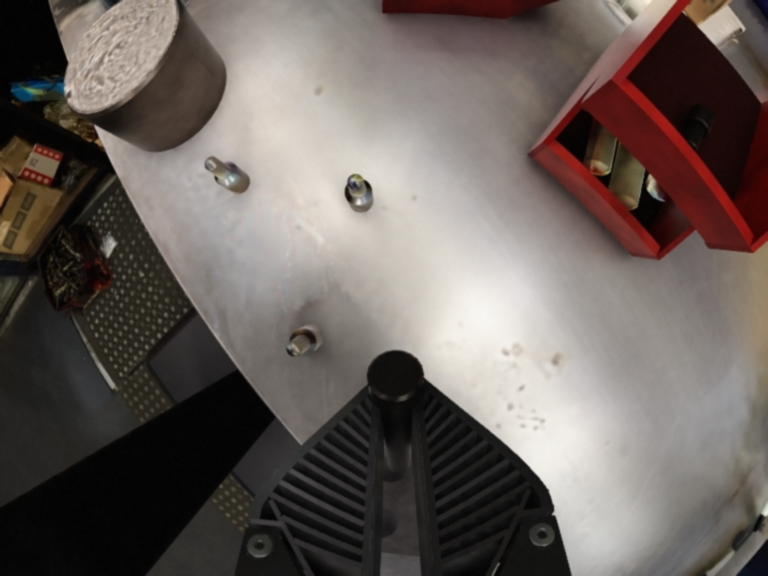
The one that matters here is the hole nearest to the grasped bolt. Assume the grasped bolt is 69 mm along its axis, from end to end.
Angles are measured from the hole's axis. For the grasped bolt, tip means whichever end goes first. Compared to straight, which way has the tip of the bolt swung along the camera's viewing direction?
Away from the camera

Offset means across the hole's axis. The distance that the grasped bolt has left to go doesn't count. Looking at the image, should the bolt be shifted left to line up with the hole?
Yes

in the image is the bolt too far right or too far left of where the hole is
too far right

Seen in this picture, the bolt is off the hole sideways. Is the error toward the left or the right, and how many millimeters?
Toward the right, 3 mm

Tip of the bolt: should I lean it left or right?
Left.

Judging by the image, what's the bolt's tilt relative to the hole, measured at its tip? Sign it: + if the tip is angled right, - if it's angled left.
2.0°

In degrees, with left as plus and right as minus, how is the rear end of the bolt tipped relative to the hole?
+2.0°
